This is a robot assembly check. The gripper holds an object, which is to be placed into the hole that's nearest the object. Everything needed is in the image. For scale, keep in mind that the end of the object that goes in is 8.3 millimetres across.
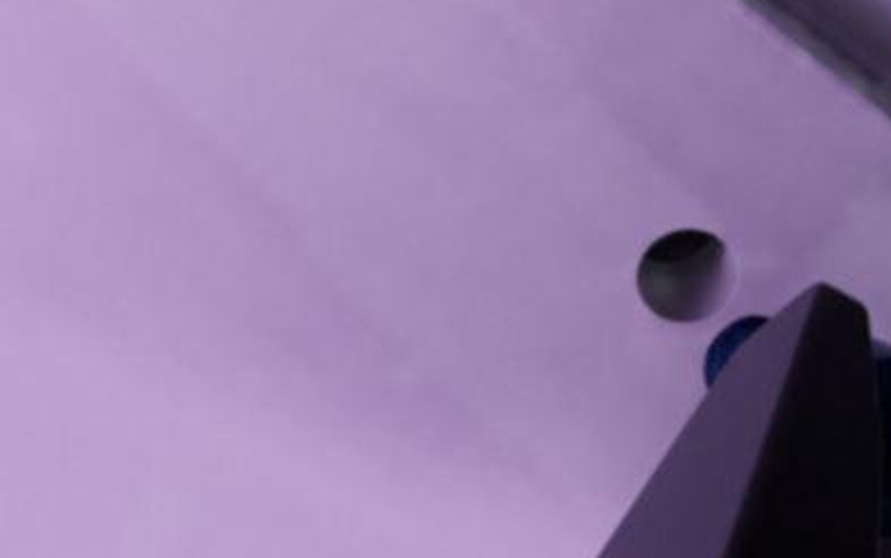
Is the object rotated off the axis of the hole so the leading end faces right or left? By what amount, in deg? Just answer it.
14 degrees left
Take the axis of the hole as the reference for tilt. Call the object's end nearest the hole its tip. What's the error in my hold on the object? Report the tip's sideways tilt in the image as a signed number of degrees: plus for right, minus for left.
-14°
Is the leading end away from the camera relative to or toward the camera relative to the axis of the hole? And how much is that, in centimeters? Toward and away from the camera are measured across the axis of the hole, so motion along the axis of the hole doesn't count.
0.11 cm toward
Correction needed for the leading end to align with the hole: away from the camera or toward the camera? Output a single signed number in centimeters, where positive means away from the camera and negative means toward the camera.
+0.11
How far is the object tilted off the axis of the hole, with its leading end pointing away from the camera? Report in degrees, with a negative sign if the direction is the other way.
+10
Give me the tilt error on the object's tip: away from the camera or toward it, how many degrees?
Away from the camera, 10°
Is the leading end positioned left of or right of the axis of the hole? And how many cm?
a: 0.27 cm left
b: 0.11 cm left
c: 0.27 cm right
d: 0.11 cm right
c
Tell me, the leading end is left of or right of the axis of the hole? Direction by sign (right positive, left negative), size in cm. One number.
+0.27
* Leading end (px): [750, 364]
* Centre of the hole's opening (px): [688, 277]
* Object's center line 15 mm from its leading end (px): [817, 403]
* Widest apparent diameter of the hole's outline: 100 px
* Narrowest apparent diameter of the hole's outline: 90 px
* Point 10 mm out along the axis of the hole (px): [702, 322]
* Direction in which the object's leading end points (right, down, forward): [-0.38, -0.20, 0.90]
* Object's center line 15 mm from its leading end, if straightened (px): [780, 451]
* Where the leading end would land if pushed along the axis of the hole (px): [712, 257]
